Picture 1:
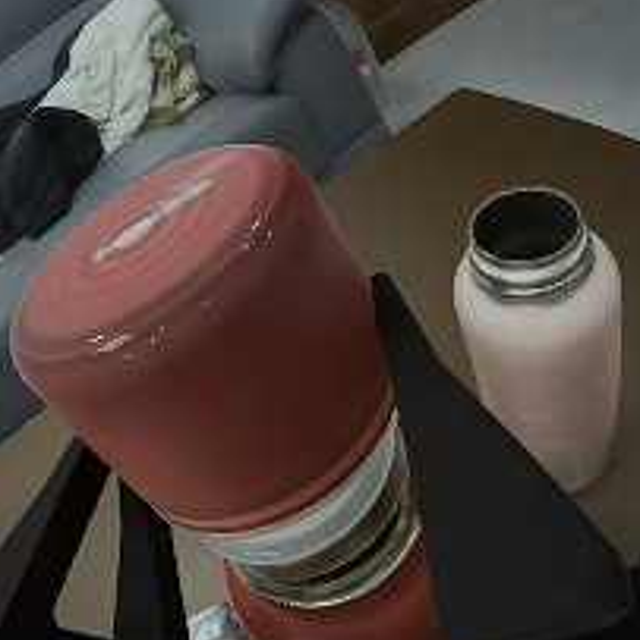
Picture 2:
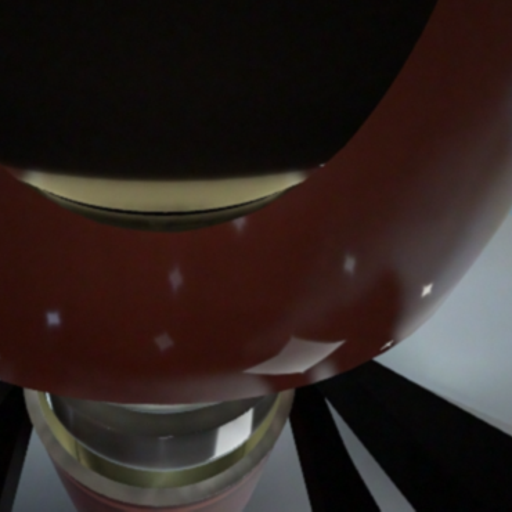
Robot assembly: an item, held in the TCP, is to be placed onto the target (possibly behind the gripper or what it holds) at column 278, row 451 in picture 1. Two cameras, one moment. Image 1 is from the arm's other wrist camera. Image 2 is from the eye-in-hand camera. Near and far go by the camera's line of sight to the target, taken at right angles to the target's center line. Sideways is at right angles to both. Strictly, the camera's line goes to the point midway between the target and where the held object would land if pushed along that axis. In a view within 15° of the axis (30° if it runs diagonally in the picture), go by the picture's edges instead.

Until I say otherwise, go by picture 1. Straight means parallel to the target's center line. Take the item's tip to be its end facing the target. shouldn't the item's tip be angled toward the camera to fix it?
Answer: no
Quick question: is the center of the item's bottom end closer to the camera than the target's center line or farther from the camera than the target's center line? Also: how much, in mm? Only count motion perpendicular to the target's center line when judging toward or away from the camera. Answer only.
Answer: Farther, 5.3 mm
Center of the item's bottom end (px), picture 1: (262, 407)
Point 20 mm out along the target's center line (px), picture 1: (236, 401)
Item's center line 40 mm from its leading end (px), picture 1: (162, 271)
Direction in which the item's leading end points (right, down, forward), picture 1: [0.51, 0.64, 0.58]
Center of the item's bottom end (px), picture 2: (160, 339)
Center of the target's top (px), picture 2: (161, 339)
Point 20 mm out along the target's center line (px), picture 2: (160, 391)
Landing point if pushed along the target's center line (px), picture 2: (160, 315)
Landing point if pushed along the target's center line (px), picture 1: (278, 428)
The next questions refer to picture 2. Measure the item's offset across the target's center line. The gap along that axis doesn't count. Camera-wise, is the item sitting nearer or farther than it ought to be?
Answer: farther
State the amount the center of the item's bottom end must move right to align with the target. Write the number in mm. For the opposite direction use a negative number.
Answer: 0.4
